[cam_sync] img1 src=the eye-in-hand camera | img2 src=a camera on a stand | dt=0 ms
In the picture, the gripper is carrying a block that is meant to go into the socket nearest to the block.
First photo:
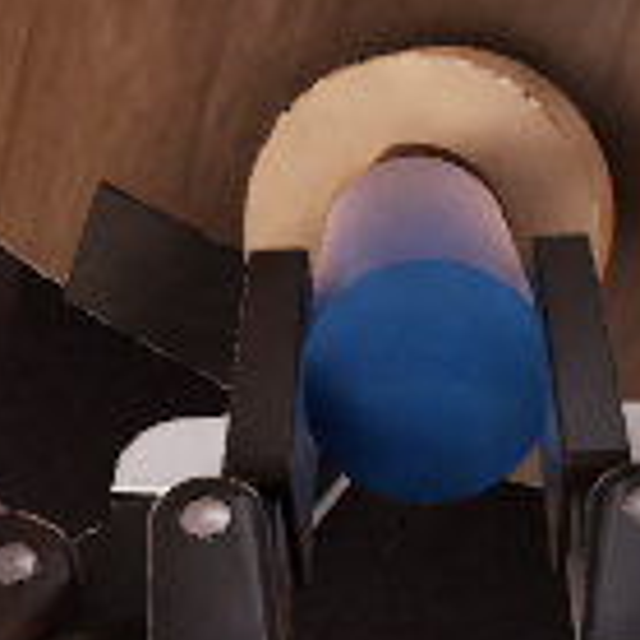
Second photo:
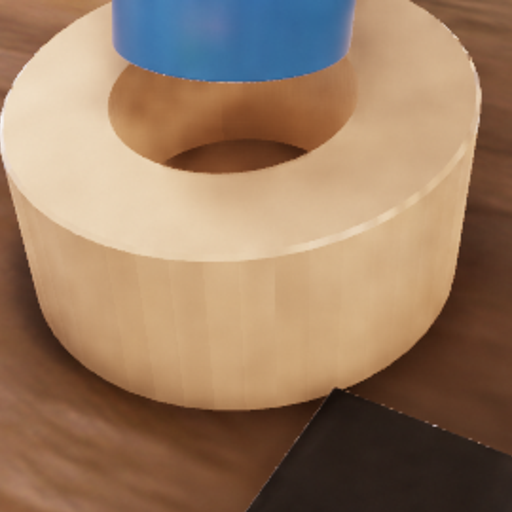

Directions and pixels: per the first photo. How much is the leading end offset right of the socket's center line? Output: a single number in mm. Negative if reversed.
1.7

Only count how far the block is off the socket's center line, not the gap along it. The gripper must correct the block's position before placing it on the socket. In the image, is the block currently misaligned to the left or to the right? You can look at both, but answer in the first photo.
To the right
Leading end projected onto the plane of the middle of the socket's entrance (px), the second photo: (232, 85)
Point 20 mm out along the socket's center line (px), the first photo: (382, 265)

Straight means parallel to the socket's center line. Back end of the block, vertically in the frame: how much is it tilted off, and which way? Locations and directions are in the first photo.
4°, down

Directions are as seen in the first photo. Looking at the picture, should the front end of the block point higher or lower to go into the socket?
lower
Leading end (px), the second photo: (229, 41)
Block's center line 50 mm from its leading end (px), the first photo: (425, 358)

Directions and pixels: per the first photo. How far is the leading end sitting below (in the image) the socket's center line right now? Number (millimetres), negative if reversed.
-0.1
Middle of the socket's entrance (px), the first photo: (414, 240)

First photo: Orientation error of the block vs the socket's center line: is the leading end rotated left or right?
Left

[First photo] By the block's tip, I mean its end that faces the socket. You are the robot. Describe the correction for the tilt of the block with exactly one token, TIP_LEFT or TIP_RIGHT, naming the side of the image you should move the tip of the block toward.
TIP_RIGHT
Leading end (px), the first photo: (415, 247)
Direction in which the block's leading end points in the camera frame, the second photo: [0.02, 0.80, 0.60]
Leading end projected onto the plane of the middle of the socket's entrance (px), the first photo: (424, 239)
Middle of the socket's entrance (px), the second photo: (230, 93)

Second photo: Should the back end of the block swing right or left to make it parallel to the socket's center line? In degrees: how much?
Left, 6°

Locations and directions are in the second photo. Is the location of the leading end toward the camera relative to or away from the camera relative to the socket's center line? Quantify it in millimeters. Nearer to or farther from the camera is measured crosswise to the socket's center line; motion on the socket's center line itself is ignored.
Away, 1.7 mm
